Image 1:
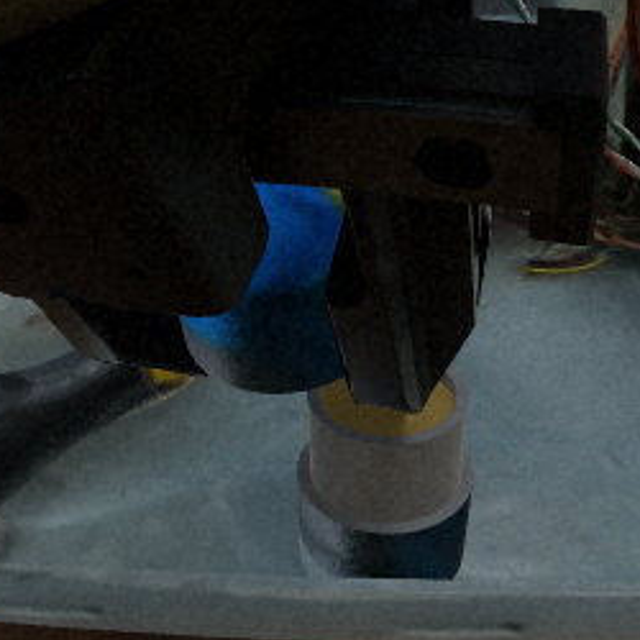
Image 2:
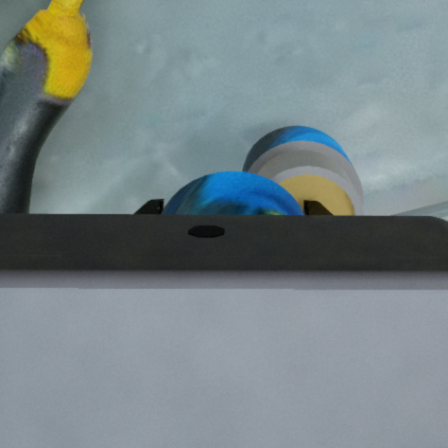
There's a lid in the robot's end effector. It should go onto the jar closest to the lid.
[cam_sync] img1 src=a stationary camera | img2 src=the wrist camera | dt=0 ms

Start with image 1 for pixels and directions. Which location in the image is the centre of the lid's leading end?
(285, 320)
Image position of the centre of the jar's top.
(387, 391)
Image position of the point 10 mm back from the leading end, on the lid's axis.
(277, 274)
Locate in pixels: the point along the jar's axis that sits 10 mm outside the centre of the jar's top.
(388, 340)
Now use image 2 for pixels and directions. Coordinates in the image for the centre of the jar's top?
(306, 222)
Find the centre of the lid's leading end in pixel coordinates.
(232, 237)
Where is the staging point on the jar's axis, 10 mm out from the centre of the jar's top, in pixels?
(310, 236)
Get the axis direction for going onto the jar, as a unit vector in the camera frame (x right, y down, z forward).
[-0.01, -0.17, 0.99]
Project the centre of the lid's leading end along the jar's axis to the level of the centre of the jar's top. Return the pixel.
(233, 221)
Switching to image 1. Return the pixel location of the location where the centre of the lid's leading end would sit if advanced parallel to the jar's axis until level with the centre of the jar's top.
(290, 374)
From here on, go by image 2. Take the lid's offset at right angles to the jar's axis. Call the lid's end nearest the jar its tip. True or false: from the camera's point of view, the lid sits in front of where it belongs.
True
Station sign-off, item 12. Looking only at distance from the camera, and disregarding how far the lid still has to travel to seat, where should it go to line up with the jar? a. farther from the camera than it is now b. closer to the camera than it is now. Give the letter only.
a
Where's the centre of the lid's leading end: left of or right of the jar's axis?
Left
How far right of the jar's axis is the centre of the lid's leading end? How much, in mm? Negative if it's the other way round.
-17
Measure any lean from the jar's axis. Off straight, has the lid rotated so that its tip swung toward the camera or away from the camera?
Toward the camera
